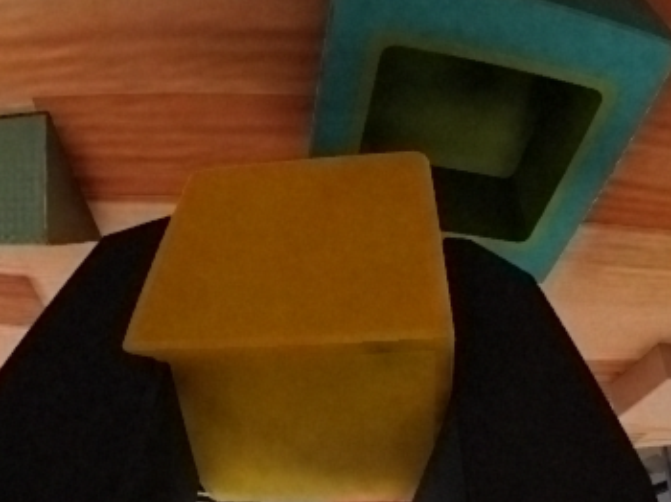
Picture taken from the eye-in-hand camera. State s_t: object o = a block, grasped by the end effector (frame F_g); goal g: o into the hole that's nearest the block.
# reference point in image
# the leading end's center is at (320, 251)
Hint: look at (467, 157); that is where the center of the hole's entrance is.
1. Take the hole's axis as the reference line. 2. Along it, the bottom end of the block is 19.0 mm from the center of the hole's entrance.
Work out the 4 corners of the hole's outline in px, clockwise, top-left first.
(383, 42), (606, 92), (525, 243), (344, 217)
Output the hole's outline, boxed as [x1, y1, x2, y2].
[344, 42, 606, 243]
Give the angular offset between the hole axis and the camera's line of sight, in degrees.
40
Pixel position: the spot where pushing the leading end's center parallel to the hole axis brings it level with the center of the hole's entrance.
(328, 159)
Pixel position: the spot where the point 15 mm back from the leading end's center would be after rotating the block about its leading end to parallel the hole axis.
(312, 348)
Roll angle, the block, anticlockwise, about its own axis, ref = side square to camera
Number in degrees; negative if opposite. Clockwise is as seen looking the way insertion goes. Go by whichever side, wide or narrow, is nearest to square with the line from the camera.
12
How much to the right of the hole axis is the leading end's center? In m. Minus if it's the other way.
-0.0214
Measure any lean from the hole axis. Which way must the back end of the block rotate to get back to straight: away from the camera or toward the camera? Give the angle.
Away from the camera, 8°
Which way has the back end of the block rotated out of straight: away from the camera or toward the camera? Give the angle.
Toward the camera, 8°
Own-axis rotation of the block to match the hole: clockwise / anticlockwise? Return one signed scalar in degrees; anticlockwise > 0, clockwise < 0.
-16
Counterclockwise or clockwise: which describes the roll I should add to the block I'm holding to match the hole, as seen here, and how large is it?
Clockwise, 16°.
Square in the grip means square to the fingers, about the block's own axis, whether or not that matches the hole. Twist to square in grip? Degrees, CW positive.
+11°
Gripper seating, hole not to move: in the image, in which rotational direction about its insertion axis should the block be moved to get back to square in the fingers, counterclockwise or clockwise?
Clockwise
